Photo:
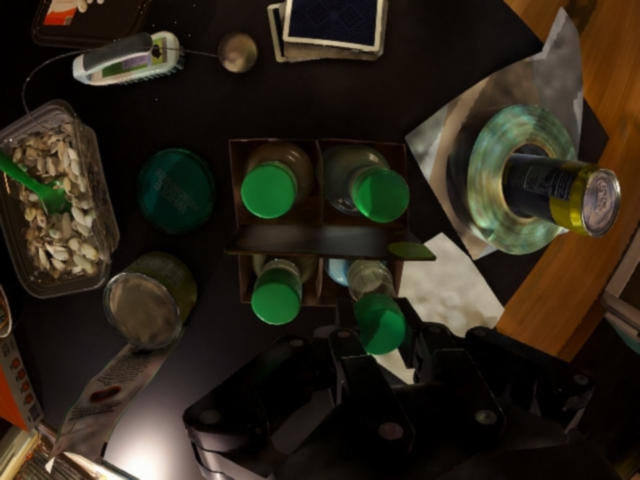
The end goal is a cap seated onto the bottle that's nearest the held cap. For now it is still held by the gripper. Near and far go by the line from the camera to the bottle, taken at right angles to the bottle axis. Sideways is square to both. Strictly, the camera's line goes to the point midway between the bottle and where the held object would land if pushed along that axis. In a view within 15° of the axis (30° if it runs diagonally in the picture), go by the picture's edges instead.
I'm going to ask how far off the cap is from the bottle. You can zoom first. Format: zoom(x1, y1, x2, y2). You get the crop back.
zoom(310, 260, 410, 360)
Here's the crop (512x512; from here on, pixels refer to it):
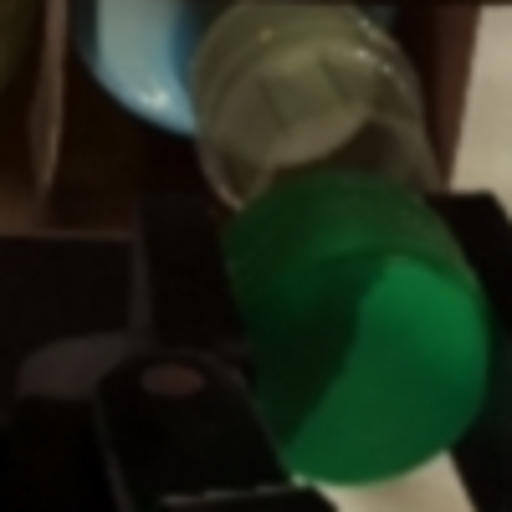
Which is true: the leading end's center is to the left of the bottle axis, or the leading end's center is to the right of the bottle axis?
left
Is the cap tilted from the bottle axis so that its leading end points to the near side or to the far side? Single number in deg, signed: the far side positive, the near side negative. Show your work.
If it were straight, the cap would be seen about 33° from end-on
It's seen about 28° from end-on
Its rear end leans 33 - 28 = 5° to the near side, so its leading end points to the far side
Answer: 5
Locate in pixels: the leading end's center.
(328, 286)
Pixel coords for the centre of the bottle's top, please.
(347, 194)
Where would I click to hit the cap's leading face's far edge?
(374, 383)
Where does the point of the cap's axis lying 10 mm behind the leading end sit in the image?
(347, 332)
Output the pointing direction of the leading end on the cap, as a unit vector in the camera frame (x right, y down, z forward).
[-0.02, -0.21, 0.98]
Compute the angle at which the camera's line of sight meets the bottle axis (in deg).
30
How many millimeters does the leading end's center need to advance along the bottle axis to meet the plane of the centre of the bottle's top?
8.7 mm
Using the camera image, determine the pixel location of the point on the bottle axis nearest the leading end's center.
(367, 234)
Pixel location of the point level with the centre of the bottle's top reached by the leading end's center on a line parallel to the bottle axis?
(310, 244)
